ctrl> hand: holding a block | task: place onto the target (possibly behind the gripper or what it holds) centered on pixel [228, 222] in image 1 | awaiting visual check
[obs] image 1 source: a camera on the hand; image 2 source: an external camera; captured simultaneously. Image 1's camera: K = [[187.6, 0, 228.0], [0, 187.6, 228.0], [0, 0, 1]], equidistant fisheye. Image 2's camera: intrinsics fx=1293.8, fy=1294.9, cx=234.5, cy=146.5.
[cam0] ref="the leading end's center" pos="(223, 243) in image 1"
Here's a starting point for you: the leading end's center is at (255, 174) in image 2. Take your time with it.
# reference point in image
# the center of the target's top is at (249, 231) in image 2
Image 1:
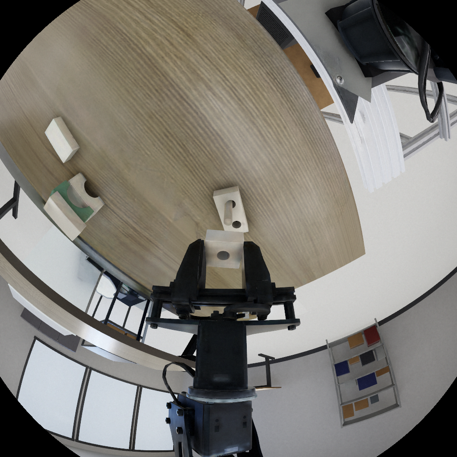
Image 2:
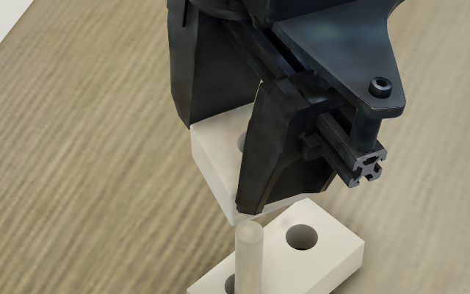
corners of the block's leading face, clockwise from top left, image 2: (191, 156), (277, 124), (321, 194), (232, 228)
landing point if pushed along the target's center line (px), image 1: (224, 222)
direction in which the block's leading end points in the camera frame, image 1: [0.00, -0.59, 0.81]
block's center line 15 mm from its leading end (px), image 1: (223, 255)
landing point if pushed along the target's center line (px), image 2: (253, 238)
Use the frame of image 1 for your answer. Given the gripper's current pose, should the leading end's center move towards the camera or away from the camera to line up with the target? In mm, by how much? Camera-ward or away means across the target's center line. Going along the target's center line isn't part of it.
away, 0.2 mm
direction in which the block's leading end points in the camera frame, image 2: [0.03, 0.64, 0.77]
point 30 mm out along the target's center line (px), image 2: (251, 172)
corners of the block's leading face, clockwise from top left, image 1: (206, 228), (243, 231), (238, 256), (206, 254)
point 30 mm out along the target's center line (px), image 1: (227, 242)
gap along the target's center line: 32.3 mm
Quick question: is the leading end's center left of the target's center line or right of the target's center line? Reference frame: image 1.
left
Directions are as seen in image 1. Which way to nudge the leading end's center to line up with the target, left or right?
right
